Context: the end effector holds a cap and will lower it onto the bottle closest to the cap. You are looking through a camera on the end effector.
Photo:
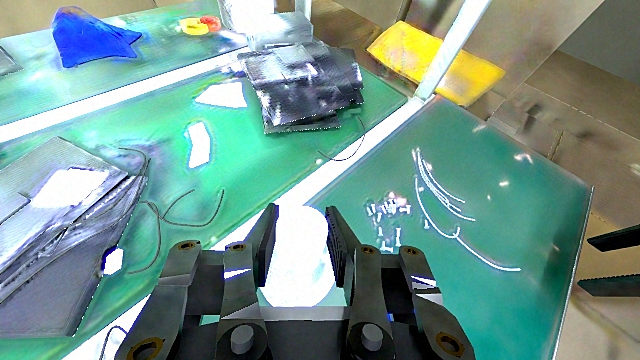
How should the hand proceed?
Swing the cap's tail end 13° down in the image, pivoting on its leading end. Shift the cap 2.1 mm right. Then guide it straight on.
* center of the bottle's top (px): (302, 247)
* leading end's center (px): (301, 238)
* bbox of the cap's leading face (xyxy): [275, 217, 325, 262]
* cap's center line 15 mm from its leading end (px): (302, 226)
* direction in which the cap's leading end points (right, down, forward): [-0.11, 0.70, 0.70]
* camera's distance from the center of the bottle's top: 18.3 cm
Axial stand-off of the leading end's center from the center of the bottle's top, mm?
Unclear when looking along the axis: roughly 17 to 36 mm. A look from the side would settle it.
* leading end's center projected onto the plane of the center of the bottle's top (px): (299, 247)
